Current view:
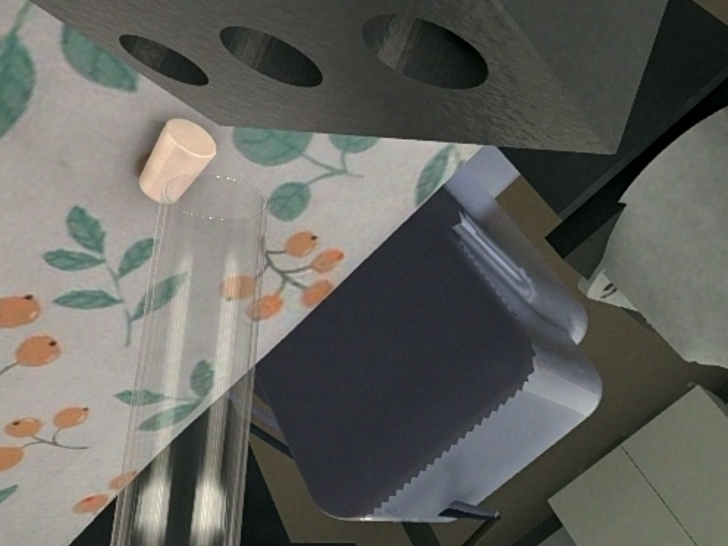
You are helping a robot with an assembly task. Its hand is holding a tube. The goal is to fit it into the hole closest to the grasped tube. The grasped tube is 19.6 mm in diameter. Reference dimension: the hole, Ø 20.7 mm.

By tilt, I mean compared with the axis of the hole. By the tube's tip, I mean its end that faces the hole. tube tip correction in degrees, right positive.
15
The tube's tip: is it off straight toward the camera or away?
Away, by 16°.
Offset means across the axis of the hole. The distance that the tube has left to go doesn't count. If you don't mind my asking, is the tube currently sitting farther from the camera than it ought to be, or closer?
farther
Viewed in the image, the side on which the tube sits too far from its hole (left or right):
Right
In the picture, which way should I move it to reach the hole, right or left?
left
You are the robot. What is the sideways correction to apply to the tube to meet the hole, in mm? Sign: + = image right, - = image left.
-0.8 mm
